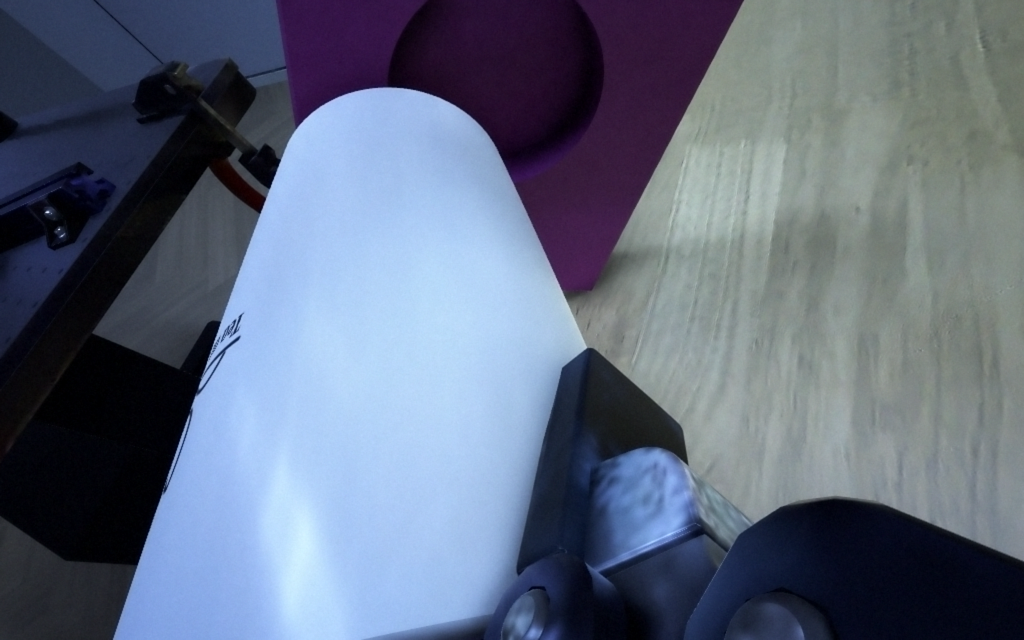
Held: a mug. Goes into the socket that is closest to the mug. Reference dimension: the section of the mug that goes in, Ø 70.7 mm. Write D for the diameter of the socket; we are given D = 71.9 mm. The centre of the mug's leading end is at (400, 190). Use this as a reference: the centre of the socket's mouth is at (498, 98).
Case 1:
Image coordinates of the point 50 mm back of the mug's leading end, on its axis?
(406, 307)
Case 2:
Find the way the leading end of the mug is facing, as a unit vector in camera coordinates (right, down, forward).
[-0.17, -0.77, 0.61]
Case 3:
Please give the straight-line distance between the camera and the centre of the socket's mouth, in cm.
17.5 cm
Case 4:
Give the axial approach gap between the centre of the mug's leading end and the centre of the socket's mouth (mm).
23.3 mm
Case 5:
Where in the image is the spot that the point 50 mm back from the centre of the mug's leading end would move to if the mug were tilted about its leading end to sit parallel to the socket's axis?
(409, 313)
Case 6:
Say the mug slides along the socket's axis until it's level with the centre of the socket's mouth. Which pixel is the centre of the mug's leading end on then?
(397, 147)
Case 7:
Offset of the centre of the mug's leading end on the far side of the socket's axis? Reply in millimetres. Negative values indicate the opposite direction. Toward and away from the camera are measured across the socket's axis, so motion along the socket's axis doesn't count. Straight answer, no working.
12.3
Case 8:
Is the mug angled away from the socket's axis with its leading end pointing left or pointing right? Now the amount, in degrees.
0°
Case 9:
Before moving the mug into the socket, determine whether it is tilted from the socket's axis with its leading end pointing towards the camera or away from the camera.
Away
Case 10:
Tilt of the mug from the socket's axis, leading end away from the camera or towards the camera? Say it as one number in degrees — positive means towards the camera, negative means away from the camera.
-3
